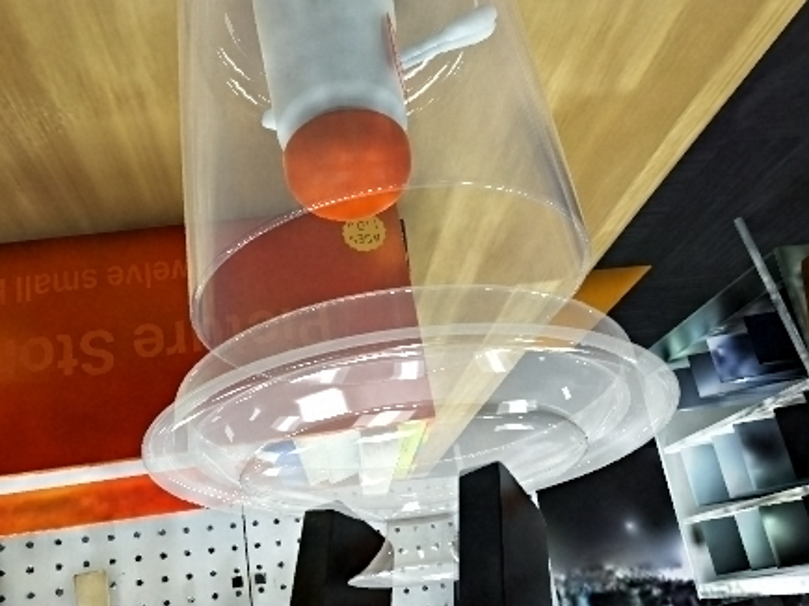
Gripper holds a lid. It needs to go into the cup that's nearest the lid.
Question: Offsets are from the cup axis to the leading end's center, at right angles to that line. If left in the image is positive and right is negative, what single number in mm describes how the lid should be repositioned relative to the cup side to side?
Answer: -1.0 mm

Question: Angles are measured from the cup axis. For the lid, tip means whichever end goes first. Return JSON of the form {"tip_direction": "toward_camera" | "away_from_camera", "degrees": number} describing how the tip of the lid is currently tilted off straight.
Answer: {"tip_direction": "away_from_camera", "degrees": 4}

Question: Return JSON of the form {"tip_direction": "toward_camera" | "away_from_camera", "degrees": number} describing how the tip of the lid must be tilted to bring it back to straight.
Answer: {"tip_direction": "toward_camera", "degrees": 4}

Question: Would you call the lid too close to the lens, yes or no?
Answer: Yes

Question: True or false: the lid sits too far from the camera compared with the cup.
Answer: False

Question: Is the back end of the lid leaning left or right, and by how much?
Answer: Left, 2°

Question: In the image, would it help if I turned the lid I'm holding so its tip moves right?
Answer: No
